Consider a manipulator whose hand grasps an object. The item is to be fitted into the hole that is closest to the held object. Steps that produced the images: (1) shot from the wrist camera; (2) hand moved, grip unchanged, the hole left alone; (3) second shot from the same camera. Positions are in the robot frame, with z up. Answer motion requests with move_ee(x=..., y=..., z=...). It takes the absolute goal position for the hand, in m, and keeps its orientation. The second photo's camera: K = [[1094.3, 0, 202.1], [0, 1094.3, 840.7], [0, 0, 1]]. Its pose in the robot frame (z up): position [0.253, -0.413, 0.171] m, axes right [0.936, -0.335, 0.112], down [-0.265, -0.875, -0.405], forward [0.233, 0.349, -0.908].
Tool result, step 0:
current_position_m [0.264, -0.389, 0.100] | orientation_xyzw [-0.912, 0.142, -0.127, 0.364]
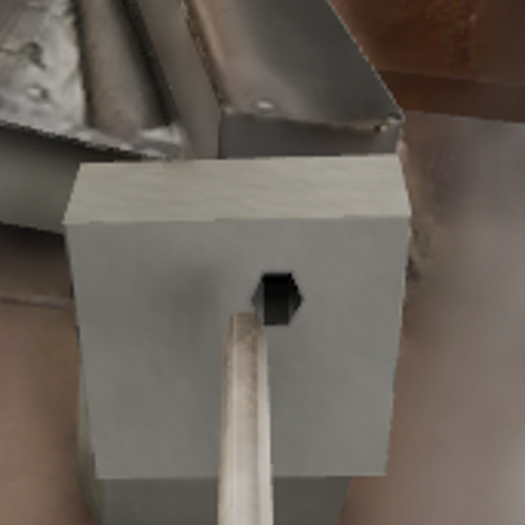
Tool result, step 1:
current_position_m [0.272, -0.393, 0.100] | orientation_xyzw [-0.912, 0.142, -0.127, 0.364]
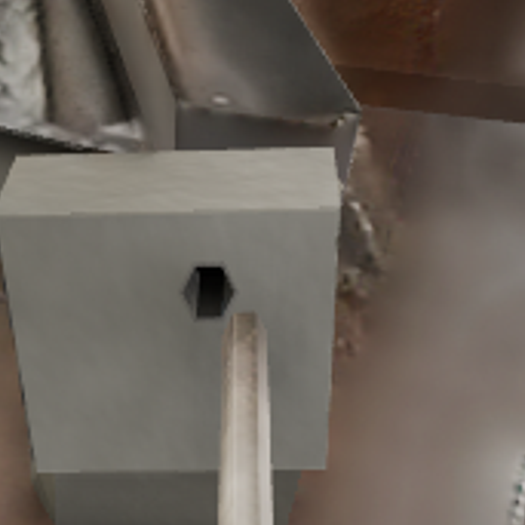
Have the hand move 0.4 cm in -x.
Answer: move_ee(x=0.268, y=-0.393, z=0.100)
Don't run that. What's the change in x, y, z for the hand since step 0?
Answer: [0.008, -0.004, 0.000]
